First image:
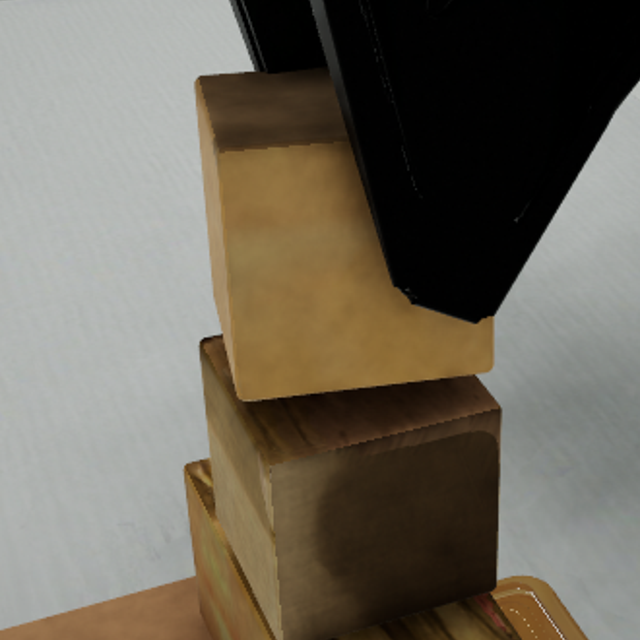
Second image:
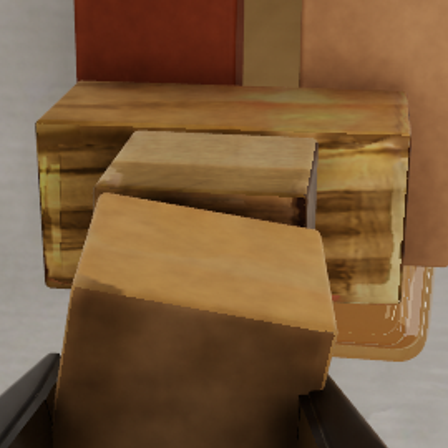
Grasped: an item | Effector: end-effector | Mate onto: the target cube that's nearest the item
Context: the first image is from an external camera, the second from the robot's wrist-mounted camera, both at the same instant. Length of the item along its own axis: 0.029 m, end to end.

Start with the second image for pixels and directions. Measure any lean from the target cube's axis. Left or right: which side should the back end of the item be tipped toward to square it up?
Left
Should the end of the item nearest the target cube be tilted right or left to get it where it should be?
right
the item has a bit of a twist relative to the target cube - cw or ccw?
cw
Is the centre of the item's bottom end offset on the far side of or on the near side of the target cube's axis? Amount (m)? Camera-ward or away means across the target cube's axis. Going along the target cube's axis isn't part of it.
0.0004 m to the far side
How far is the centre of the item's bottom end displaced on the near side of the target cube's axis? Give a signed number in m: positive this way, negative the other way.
-0.0004
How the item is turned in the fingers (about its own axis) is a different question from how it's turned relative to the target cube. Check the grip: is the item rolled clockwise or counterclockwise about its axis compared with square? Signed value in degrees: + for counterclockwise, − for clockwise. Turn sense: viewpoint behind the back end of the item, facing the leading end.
-11.3
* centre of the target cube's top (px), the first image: (345, 369)
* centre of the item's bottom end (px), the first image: (346, 335)
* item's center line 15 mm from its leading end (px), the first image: (341, 217)
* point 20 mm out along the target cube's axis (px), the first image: (338, 222)
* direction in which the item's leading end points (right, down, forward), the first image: [0.02, 0.89, 0.45]
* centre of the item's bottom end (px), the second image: (192, 308)
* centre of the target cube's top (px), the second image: (198, 292)
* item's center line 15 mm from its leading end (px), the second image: (188, 362)
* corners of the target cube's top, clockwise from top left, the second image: (89, 185), (308, 195), (301, 393), (96, 380)
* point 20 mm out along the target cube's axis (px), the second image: (175, 356)
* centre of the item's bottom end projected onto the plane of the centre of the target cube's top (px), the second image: (197, 294)
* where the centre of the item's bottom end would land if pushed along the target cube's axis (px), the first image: (348, 368)
